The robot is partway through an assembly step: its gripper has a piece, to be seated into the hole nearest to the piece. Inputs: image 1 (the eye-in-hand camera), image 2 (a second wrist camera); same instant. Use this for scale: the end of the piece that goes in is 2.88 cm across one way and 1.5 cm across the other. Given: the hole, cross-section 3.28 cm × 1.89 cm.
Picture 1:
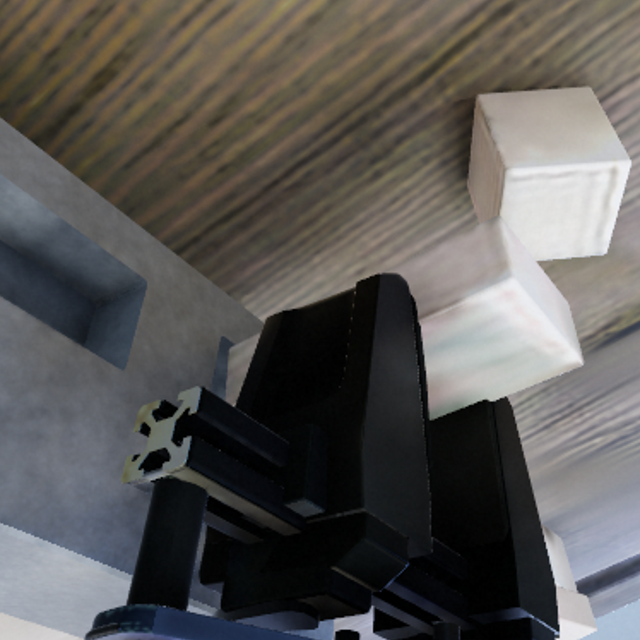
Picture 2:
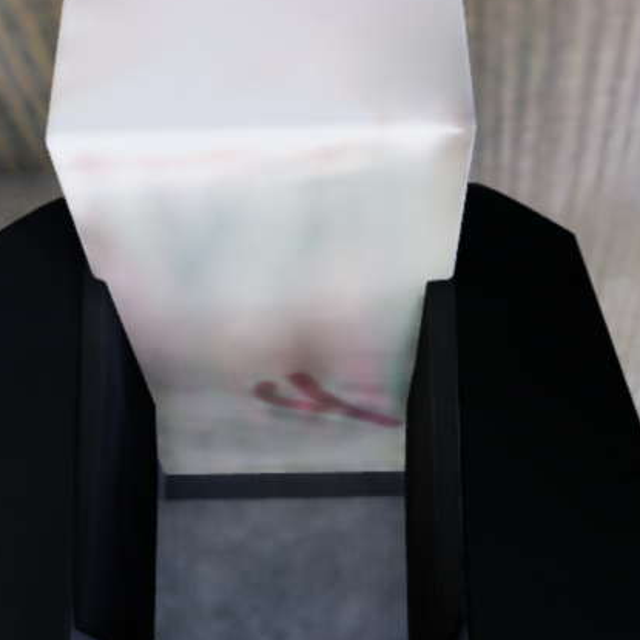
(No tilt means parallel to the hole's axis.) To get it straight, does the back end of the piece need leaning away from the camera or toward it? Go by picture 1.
Toward the camera
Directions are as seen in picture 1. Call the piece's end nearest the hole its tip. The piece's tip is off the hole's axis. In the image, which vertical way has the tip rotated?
Down
